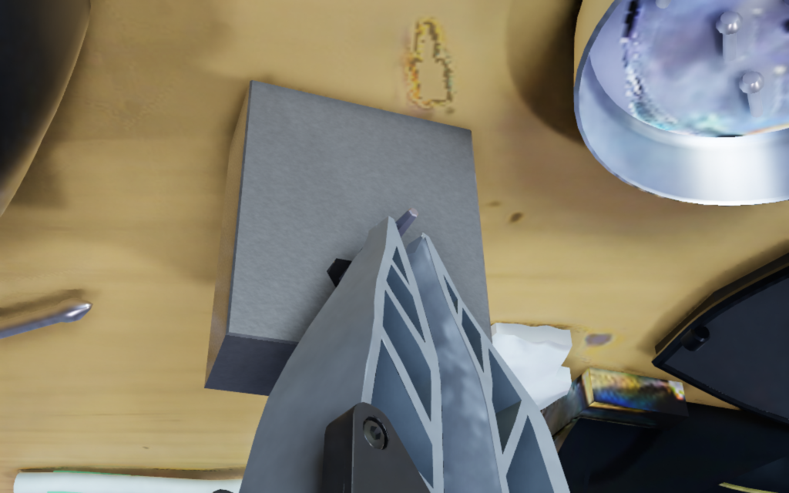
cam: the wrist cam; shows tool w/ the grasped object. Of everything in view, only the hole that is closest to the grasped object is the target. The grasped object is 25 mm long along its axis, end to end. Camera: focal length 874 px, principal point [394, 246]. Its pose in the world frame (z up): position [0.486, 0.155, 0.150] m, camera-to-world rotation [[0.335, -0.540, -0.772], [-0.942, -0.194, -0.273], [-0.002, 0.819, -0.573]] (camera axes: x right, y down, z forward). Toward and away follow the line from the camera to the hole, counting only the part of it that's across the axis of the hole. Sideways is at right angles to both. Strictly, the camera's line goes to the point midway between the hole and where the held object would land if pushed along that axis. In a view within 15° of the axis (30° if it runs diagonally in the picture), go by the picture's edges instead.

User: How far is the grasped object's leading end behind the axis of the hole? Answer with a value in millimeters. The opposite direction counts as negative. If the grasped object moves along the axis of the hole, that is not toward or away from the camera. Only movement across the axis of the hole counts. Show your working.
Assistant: Leading end at [353, 285], hole at [345, 274]
Gap along the axis ≈ 2.4 mm
Pushed straight in, it lands at [349, 291]
Its miss has a component of 12.3 px toward the viewer
Scale that way ≈ 3.92 px/mm
Offset = 12.3 / 3.92 = 3.1 mm
Final answer: -3.1
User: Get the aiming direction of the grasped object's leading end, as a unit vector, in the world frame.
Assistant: [-0.98, 0.15, 0.12]
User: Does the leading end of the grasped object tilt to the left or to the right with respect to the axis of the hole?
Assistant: Left
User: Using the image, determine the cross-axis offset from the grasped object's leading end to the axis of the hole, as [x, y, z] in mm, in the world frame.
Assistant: [0.0, 1.0, -3.9]
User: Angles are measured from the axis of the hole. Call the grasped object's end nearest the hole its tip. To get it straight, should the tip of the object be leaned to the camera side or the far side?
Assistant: Lean it 10° to the far side.
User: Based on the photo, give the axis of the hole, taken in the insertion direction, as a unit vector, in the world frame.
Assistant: [-1.00, 0.00, 0.00]
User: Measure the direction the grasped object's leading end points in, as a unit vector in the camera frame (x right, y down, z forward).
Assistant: [-0.47, 0.60, 0.65]
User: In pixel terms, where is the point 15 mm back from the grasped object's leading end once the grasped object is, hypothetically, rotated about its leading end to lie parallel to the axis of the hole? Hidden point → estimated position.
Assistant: [376, 245]
